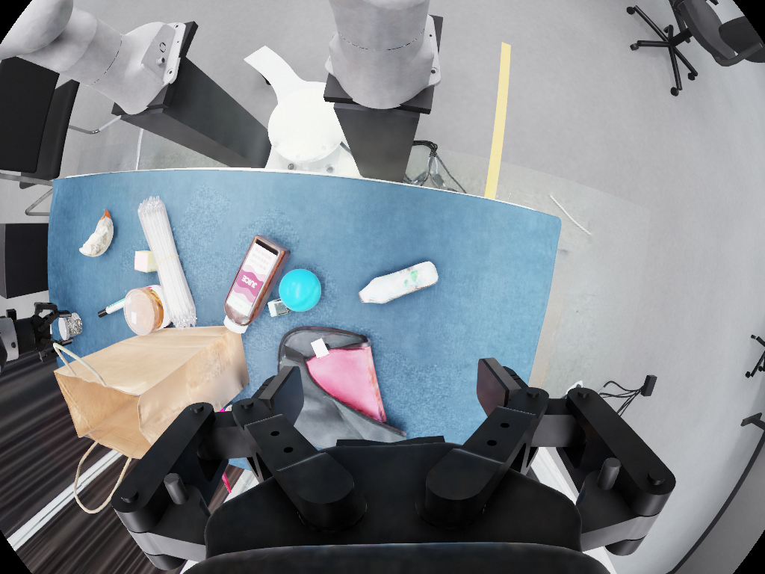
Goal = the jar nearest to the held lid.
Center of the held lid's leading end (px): [65, 327]
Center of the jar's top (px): [67, 326]
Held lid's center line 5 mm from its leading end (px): [63, 328]
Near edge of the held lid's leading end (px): [68, 326]
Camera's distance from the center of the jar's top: 89.1 cm
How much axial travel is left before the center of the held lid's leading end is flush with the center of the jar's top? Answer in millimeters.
Unclear at this size: probably 0 to 74 mm. A closer look would settle it.
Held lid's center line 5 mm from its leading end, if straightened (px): [63, 328]
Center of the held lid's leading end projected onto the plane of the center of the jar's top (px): [67, 326]
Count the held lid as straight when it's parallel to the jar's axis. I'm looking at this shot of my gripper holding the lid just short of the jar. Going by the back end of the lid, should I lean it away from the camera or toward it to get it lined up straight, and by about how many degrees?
Toward the camera, 9°
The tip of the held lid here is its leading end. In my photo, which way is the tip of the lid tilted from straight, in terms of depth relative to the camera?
Toward the camera
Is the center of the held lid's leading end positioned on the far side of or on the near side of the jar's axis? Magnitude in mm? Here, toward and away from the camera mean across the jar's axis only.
Hard to tell from this view: probably between 20 mm to the near side and 4 mm to the far side. I'd look again from closer, or from another side.
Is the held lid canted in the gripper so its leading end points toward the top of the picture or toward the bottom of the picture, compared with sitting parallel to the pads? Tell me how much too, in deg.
Hard to tell from this view: probably between 13 degrees up and 50 degrees down. A closer look or another angle would help.
